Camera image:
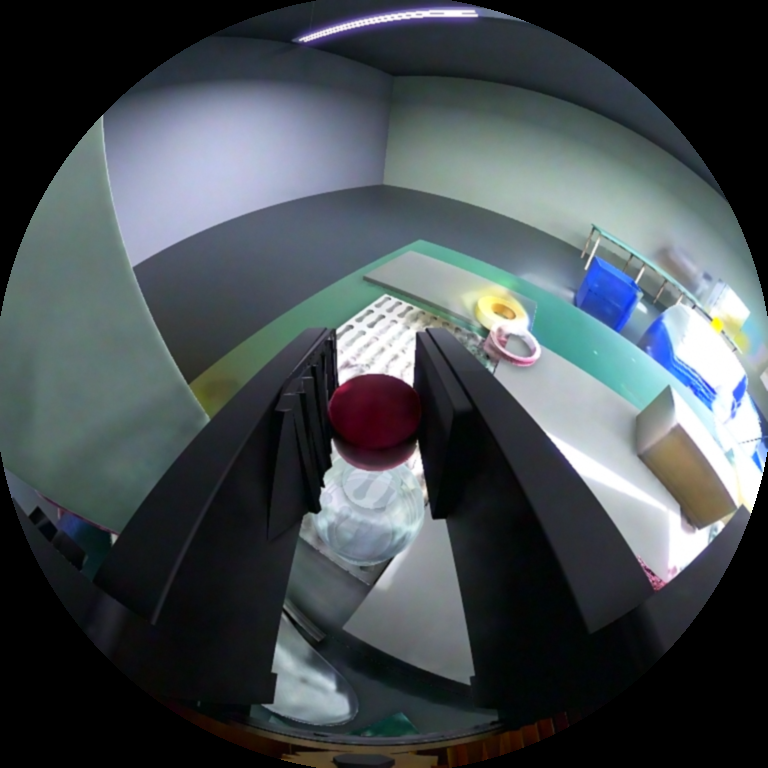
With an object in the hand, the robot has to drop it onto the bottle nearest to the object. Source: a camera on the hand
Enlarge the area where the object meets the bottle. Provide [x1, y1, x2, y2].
[300, 360, 460, 520]
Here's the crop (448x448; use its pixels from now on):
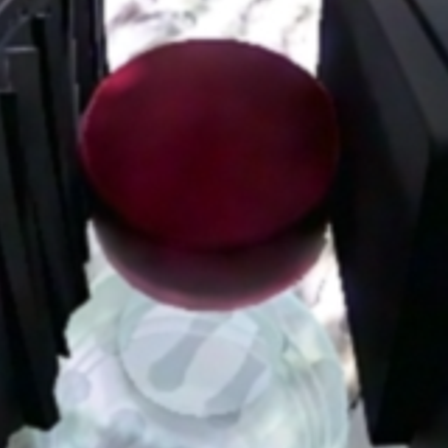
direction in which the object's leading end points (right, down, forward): [-0.02, 0.67, 0.74]

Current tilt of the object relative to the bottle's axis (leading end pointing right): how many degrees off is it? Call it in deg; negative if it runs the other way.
3.7

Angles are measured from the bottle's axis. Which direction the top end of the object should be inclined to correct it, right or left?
It should be inclined to the right.
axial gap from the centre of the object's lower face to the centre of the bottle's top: 25.8 mm
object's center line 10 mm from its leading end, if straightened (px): [217, 156]

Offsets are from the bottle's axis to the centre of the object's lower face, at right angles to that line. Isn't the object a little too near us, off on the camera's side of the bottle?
No

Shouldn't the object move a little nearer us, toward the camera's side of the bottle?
Yes
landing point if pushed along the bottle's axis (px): [199, 299]
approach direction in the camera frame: [-0.09, 0.65, 0.76]
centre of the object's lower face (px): [210, 207]
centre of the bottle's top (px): [201, 337]
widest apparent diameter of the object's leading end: 236 px
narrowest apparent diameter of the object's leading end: 200 px
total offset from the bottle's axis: 5.5 mm
